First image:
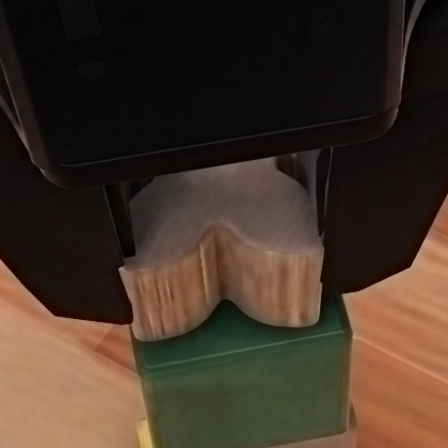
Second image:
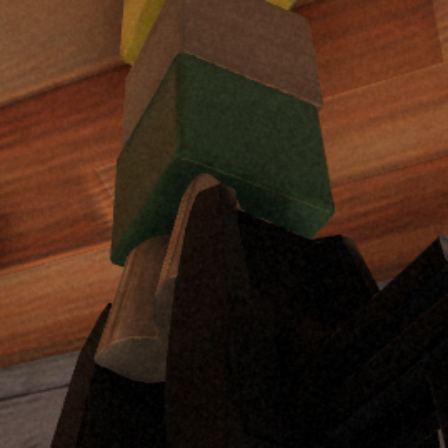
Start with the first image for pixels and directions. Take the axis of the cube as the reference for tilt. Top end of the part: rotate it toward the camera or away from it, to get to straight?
Away
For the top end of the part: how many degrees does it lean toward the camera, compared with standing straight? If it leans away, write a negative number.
+11°
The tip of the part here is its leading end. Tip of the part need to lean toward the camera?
Yes
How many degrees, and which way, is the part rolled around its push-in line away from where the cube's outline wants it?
6° clockwise.
